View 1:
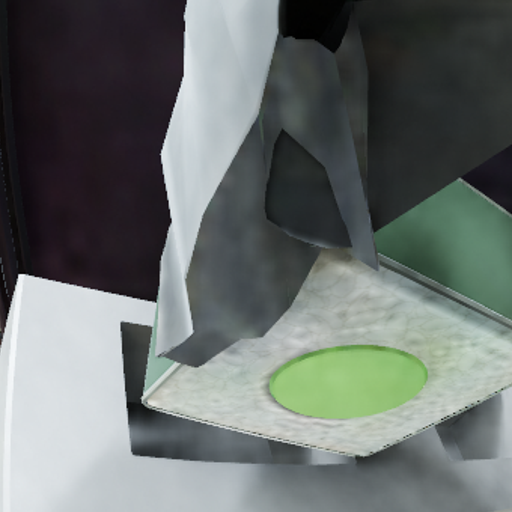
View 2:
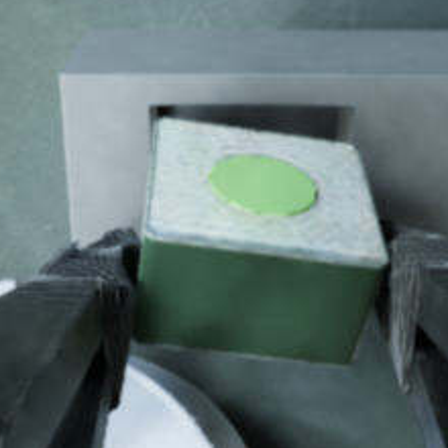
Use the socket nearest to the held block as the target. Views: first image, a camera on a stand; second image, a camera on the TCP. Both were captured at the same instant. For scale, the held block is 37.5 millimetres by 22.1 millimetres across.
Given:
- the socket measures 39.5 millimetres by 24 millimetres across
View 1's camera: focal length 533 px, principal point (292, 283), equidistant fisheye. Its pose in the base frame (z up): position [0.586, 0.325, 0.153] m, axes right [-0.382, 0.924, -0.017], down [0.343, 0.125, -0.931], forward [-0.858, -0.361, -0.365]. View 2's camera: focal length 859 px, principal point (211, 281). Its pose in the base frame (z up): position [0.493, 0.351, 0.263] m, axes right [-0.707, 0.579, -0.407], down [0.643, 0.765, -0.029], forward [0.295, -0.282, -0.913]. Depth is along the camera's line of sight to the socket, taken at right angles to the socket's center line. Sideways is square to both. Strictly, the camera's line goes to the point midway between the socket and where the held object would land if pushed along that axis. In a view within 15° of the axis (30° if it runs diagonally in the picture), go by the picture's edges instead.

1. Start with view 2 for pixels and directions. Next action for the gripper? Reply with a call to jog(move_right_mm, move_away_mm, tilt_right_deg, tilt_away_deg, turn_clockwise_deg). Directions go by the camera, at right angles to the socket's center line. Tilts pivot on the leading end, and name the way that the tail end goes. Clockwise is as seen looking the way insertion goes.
jog(0.8, -0.3, 1, -12, -9)
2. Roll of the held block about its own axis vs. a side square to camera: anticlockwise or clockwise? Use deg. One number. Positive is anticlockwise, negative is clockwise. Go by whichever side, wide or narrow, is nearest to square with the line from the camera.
-13
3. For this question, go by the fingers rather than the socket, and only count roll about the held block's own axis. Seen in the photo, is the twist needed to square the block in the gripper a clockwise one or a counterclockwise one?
It's a counterclockwise twist.
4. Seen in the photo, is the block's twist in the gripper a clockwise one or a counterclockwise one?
It's a clockwise twist.
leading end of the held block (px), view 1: (262, 370)
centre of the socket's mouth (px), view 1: (242, 397)
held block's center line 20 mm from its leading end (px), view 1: (347, 306)
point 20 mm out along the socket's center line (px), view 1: (308, 318)
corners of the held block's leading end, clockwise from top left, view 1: (157, 271), (352, 343), (361, 458), (136, 405)
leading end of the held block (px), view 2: (247, 179)
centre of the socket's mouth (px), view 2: (250, 164)
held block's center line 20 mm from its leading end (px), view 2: (251, 240)
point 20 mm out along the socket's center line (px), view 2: (253, 200)
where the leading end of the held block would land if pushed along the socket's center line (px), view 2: (246, 166)
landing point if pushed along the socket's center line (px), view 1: (238, 398)
